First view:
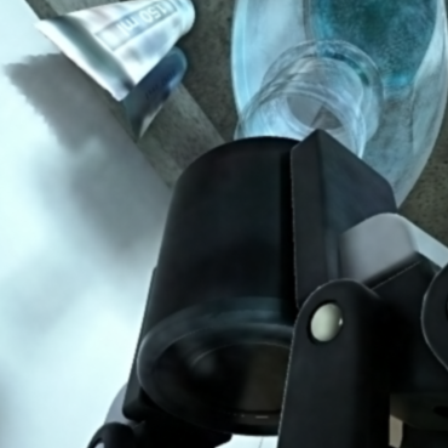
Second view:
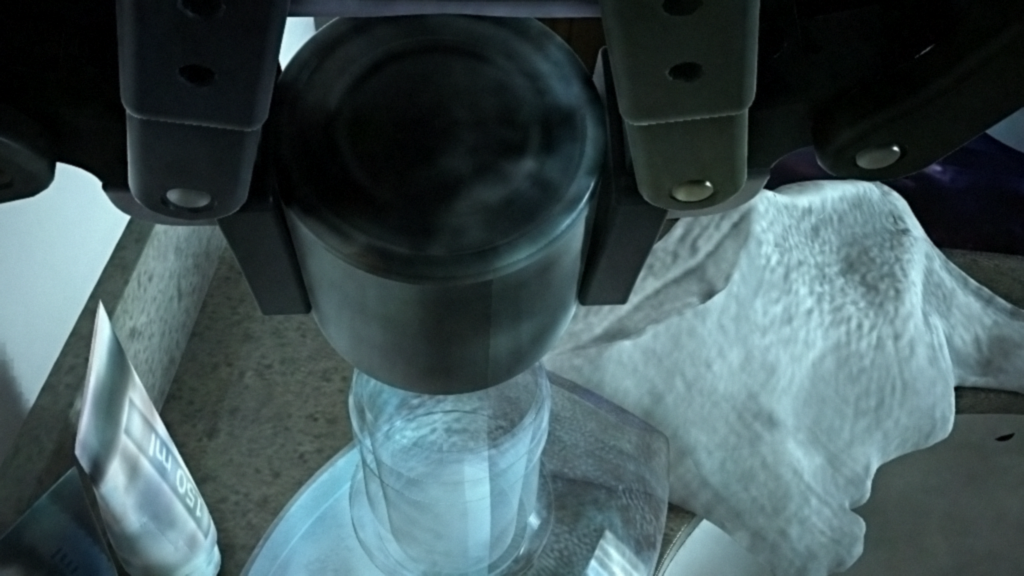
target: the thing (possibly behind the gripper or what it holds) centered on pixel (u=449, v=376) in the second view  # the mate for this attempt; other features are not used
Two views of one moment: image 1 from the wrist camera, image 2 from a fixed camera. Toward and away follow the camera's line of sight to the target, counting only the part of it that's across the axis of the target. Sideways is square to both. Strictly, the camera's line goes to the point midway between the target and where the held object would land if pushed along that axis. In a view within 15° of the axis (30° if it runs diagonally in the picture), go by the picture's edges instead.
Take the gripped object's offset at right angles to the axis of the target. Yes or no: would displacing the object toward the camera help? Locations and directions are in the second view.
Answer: No
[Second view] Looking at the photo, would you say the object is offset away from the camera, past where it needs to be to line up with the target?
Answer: No
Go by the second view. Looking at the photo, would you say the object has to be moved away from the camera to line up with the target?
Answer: Yes
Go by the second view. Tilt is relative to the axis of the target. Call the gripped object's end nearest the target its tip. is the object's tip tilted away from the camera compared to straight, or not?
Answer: yes
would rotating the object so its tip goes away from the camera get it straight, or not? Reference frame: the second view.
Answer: no
